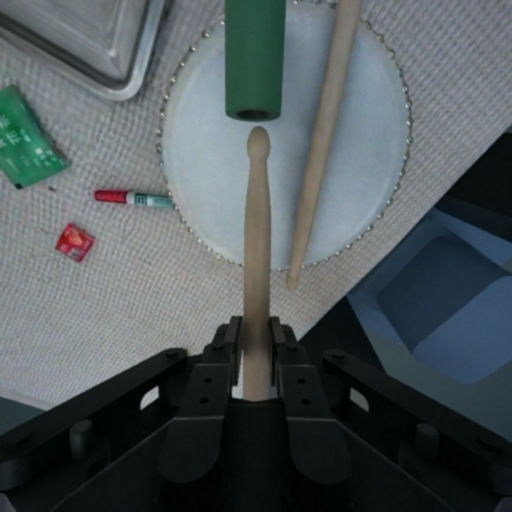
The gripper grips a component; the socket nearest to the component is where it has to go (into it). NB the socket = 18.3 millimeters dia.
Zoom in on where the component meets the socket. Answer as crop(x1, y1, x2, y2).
crop(190, 80, 310, 200)
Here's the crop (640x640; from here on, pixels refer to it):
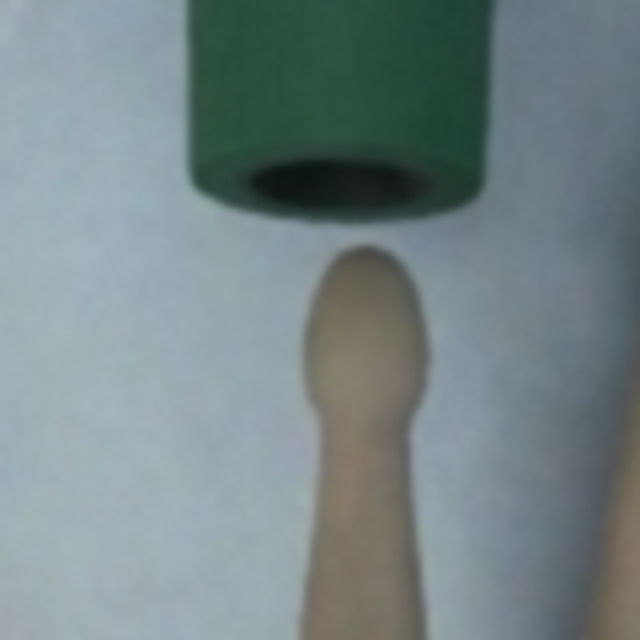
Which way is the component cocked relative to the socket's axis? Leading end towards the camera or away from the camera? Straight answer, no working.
away
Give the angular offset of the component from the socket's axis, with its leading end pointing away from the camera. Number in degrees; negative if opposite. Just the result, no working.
12
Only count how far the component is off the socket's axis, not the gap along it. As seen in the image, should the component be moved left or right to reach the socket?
Left
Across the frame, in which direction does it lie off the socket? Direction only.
right
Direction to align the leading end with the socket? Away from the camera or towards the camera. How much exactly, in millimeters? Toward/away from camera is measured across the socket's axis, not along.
0.1 mm towards
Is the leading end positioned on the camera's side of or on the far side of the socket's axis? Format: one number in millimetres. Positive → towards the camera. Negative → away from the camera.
-0.1
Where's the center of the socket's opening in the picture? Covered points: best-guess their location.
(337, 186)
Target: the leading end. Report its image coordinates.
(366, 252)
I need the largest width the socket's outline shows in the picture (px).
176
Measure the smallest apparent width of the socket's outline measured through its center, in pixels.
49
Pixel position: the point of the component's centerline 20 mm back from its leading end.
(364, 446)
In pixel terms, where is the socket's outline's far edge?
(337, 210)
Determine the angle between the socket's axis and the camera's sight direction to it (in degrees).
76
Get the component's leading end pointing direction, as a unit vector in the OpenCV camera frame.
[0.01, -1.00, -0.06]
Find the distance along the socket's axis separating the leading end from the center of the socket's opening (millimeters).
6.0
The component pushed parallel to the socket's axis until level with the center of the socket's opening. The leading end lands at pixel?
(368, 188)
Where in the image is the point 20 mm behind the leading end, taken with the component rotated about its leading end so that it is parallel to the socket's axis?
(361, 454)
